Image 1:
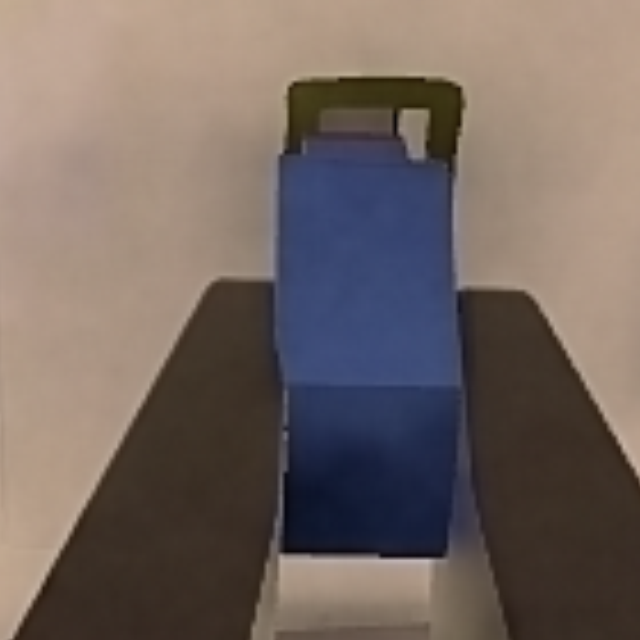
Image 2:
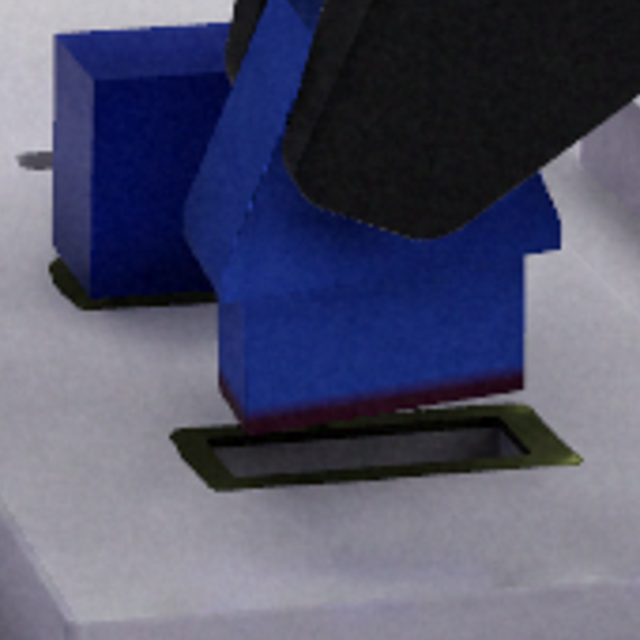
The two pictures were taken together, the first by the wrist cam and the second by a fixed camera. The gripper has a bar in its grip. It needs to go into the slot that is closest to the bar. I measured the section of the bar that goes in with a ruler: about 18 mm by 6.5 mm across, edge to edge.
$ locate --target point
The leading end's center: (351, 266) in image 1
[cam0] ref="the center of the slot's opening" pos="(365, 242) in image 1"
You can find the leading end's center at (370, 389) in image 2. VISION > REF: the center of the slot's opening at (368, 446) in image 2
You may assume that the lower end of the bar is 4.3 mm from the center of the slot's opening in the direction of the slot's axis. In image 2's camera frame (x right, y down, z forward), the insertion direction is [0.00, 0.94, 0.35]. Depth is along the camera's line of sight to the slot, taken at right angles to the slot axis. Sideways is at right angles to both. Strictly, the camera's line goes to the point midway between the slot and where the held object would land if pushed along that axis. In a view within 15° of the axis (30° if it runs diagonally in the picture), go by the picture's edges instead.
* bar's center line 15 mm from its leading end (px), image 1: (359, 369)
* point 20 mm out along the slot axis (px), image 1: (431, 398)
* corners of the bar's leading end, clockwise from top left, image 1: (302, 131), (405, 132), (396, 392), (300, 391)
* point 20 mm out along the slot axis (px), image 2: (375, 136)
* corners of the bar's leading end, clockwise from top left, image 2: (216, 388), (491, 344), (525, 390), (246, 436)
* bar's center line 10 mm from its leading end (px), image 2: (370, 244)
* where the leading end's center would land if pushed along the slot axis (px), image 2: (369, 456)
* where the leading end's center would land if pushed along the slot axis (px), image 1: (339, 237)
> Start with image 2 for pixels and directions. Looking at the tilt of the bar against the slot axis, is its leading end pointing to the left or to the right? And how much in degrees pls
1 degree right
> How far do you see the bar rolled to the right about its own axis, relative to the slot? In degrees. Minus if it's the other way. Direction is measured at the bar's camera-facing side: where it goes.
3
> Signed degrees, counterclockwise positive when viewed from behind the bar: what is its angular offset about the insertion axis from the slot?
+3
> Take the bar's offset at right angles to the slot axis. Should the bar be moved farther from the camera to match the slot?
Yes
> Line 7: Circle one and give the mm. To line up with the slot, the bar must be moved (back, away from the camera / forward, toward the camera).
Back, away from the camera, 1.8 mm
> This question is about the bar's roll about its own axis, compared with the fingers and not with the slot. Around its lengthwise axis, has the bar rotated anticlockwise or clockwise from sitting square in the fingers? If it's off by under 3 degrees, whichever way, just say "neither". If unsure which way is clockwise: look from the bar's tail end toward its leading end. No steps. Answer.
neither
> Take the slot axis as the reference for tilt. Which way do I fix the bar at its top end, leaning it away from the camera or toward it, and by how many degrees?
Away from the camera, 9°
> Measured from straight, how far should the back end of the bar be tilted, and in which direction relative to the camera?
9°, away from the camera
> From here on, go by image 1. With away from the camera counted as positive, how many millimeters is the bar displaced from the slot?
-1.1 mm
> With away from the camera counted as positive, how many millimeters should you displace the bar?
1.1 mm
